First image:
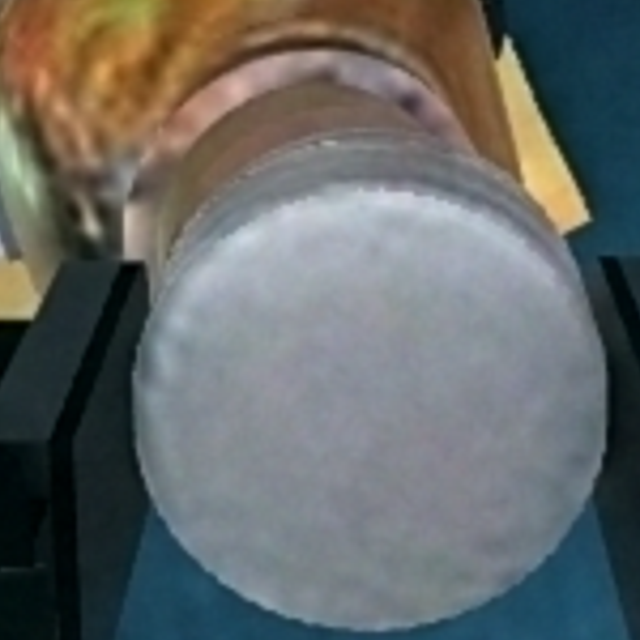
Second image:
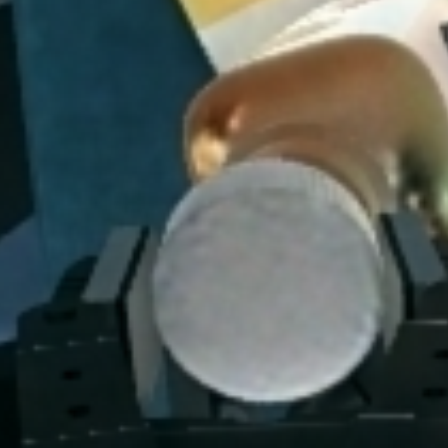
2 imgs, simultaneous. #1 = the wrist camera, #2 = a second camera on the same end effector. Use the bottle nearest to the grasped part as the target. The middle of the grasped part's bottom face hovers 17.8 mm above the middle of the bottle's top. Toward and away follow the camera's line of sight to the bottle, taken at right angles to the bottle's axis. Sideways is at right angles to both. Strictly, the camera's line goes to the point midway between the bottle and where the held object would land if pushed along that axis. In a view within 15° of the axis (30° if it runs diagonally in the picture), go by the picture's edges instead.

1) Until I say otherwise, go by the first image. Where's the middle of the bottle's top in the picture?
(330, 266)
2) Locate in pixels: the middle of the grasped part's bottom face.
(371, 336)
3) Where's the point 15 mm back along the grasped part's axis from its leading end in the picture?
(371, 407)
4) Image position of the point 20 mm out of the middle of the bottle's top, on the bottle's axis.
(374, 345)
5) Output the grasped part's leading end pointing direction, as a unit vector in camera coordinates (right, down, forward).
[-0.02, -0.20, 0.98]
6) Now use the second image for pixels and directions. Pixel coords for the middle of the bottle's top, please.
(290, 232)
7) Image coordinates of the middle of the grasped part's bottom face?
(269, 263)
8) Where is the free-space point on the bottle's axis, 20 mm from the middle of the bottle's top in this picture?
(267, 268)
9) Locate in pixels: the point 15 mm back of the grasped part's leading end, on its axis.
(269, 295)
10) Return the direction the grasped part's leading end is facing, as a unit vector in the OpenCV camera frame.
[0.03, -0.27, 0.96]
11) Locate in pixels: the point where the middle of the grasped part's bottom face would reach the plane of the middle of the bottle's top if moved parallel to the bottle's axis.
(289, 232)
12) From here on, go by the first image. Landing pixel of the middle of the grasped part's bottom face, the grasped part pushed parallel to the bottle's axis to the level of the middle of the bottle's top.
(332, 266)
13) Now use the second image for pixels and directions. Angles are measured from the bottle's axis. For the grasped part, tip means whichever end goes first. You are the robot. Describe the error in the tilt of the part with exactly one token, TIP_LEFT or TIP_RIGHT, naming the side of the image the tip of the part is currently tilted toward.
TIP_LEFT
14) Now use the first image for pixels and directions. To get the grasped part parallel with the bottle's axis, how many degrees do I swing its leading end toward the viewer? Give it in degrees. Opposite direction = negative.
6
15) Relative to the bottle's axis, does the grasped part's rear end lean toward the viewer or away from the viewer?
toward
